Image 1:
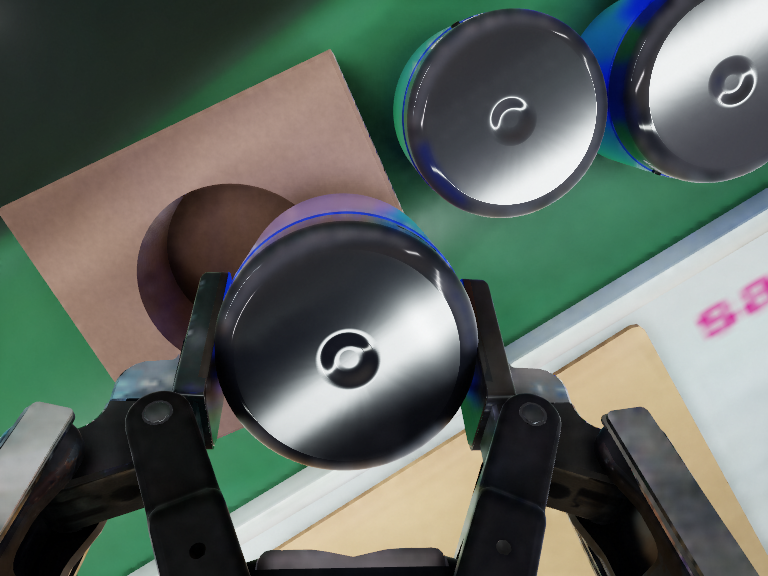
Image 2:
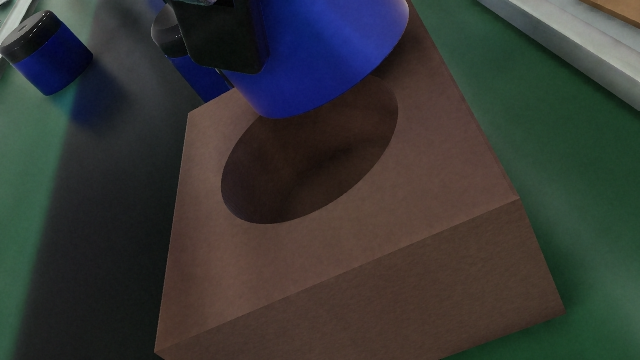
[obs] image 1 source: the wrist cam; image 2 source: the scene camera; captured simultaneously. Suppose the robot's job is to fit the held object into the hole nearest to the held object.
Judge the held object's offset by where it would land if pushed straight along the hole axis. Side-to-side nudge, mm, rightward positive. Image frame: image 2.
-20.7 mm
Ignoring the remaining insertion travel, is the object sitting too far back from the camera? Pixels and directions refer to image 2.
Yes.
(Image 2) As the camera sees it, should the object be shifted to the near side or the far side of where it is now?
the near side
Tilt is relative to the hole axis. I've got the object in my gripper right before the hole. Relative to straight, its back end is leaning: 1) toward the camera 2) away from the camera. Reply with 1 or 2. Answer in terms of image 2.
2
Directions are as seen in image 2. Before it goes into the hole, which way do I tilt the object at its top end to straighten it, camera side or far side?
Camera side
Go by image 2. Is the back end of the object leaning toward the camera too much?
No
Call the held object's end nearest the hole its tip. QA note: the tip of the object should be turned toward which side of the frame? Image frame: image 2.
Left
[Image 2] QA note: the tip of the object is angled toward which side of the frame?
Right
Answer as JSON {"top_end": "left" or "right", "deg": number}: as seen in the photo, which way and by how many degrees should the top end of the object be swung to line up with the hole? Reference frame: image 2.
{"top_end": "right", "deg": 2}
